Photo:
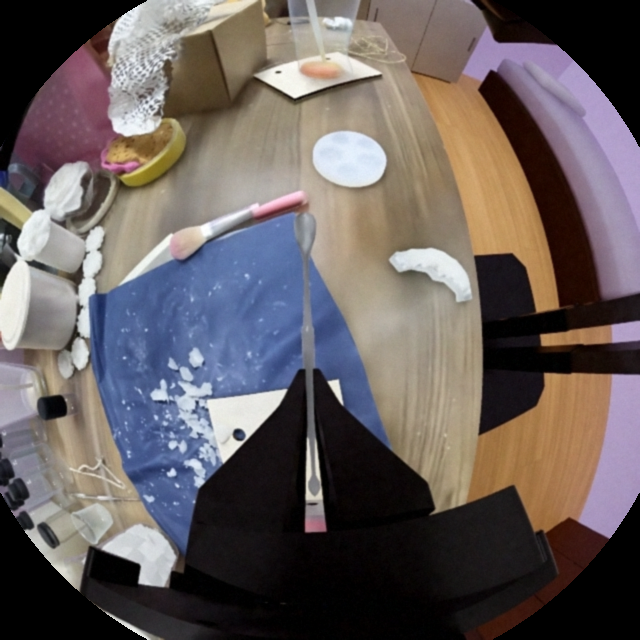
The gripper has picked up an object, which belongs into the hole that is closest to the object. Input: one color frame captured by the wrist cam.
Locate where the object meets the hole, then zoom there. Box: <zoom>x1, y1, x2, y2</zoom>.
<zoom>260, 450, 360, 550</zoom>
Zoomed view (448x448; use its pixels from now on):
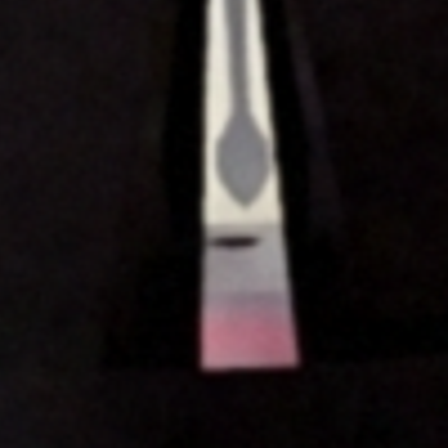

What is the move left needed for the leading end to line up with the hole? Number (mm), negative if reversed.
2

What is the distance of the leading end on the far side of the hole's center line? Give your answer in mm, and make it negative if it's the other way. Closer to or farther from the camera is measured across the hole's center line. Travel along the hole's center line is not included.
-1

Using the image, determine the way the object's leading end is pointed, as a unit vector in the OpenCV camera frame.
[0.02, 0.99, 0.17]

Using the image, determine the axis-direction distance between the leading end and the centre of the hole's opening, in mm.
10 mm

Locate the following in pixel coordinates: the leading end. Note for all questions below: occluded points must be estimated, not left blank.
[245, 209]

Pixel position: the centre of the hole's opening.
[234, 242]

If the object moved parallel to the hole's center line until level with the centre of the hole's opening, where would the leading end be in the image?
[248, 245]

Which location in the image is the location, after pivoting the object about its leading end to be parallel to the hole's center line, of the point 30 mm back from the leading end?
[234, 73]

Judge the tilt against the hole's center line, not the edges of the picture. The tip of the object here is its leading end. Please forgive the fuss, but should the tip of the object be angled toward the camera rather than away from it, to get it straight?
No

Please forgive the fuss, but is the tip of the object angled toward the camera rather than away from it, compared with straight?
Yes

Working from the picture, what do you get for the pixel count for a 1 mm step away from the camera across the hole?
5.3
